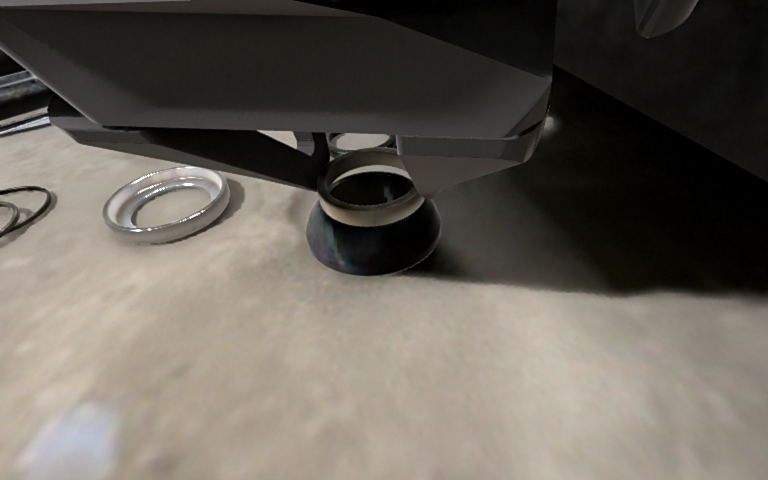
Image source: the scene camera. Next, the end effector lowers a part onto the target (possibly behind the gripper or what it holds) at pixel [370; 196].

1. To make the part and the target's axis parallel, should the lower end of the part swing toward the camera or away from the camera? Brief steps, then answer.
Lower end at [372, 191]
10 mm back along its center line: [369, 165]
If it were straight, that would be at [370, 164]
The difference has a component of 1.1 px toward the camera
At about 1.59 px/mm, that's 1.1 / 1.59 = 0.7 mm
Its back end leans asin(0.7 / 10) = 4° that way, so its lower end points away from the camera
=> toward
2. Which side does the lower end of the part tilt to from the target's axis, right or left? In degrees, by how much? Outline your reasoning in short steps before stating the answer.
Lower end at [372, 191]
10 mm back along its center line: [369, 165]
If it were straight, that would be at [370, 164]
The difference has a component of 0.6 px left
At about 3.23 px/mm, that's 0.6 / 3.23 = 0.2 mm
Its back end leans asin(0.2 / 10) = 1° that way, so its lower end points right
=> right, 1°
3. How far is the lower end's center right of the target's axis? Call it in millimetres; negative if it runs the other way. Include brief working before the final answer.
Lower end at [372, 191], target at [370, 196]
Gap along the axis ≈ 4.7 mm
Pushed straight on, it lands at [374, 203]
Its miss has a component of 2.9 px right
Scale that way ≈ 2.98 px/mm
Offset = 2.9 / 2.98 = 1.0 mm
=> 1.0
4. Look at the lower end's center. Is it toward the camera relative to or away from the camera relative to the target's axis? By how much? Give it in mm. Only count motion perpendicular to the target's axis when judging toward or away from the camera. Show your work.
Lower end at [372, 191], target at [370, 196]
Gap along the axis ≈ 4.7 mm
Pushed straight on, it lands at [374, 203]
Its miss has a component of 6.6 px toward the camera
Scale that way ≈ 1.66 px/mm
Offset = 6.6 / 1.66 = 4.0 mm
=> toward, 4.0 mm
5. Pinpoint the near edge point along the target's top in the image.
[373, 229]
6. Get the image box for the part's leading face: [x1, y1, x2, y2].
[319, 161, 427, 226]
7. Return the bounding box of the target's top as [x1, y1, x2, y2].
[317, 169, 424, 229]
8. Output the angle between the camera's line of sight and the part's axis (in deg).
54°
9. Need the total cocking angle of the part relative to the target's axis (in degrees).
4°
